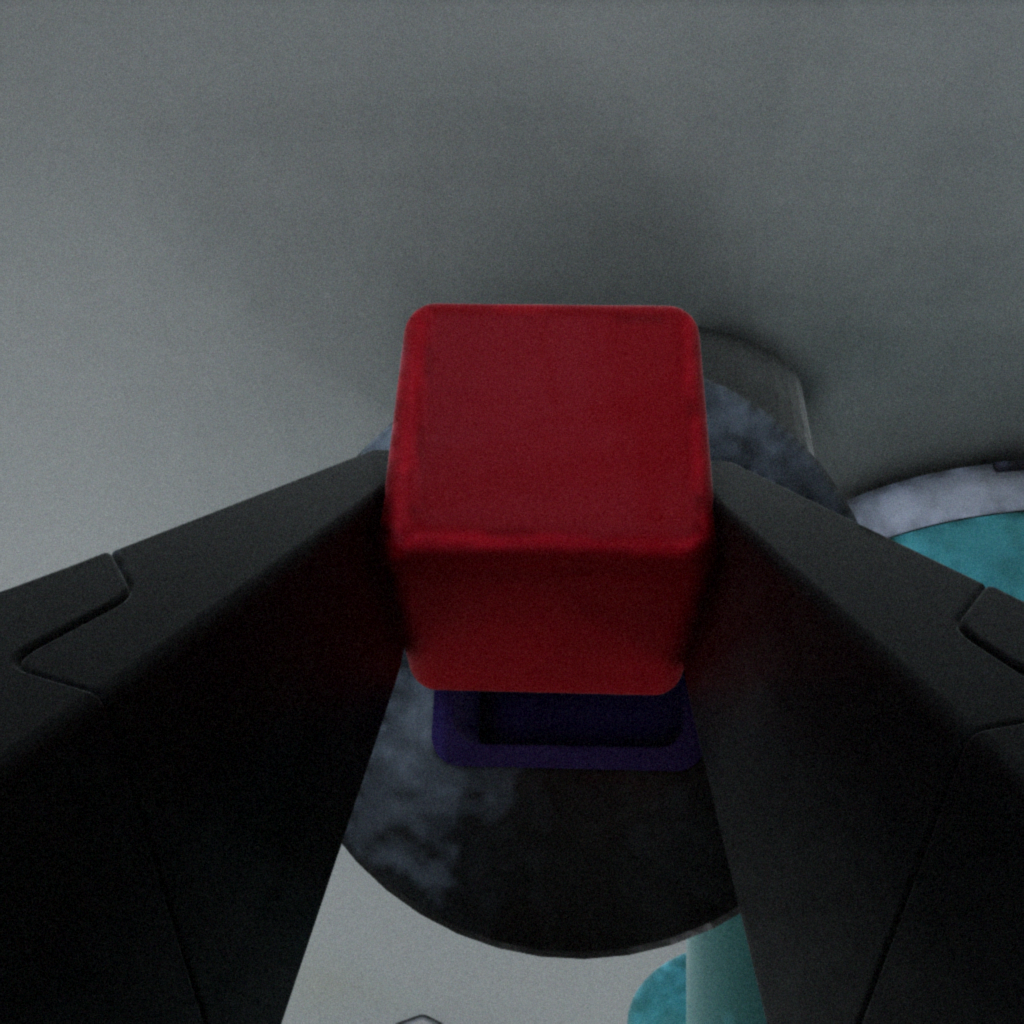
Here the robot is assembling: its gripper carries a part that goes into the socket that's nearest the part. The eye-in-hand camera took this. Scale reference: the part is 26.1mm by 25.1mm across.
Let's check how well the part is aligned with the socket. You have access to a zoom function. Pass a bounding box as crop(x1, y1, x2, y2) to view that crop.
crop(290, 250, 890, 850)
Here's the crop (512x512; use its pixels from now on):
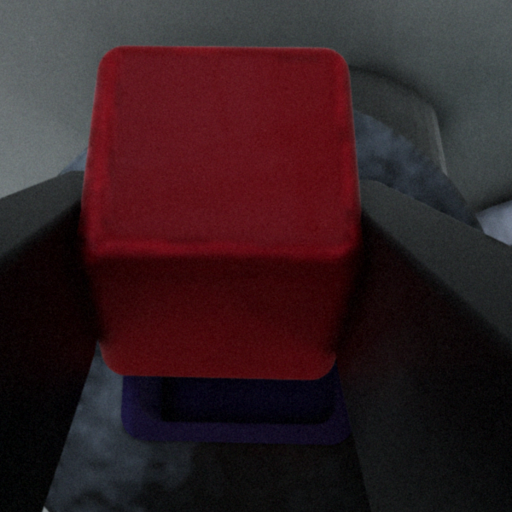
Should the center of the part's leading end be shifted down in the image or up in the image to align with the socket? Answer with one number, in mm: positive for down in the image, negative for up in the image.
0
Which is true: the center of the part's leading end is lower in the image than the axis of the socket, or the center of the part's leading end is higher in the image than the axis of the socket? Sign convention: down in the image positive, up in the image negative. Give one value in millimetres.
0
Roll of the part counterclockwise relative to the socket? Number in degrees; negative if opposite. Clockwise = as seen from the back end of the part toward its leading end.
1
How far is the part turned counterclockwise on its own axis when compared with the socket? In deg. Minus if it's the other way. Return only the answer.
1
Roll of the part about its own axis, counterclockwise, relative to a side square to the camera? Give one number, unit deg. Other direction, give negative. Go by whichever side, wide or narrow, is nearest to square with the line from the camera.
0
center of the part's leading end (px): (219,280)
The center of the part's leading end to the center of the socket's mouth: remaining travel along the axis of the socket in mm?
Unclear from nearly end-on: probably 19 to 32 mm. A look from the side would settle it.
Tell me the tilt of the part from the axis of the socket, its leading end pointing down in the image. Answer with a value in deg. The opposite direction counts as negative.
14
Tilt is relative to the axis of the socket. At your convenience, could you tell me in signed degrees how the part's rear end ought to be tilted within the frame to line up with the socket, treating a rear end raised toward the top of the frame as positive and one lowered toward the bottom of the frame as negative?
-14°
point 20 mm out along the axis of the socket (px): (218,286)
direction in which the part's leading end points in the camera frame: [0.02, 0.54, 0.84]
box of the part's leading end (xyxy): [105, 189, 330, 385]
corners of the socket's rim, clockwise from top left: (148,228), (332,225), (336,425), (138,421)
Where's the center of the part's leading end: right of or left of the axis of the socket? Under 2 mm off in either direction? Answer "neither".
neither
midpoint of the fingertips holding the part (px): (241,206)
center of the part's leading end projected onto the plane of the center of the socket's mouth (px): (239,319)
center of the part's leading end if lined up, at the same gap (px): (217,282)
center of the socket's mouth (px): (237,321)
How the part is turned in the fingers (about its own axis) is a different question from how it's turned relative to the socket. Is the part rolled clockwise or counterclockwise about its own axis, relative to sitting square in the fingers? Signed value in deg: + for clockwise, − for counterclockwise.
-1
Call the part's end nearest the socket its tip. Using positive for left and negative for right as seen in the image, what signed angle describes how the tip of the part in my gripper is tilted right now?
8°
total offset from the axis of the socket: 0 mm
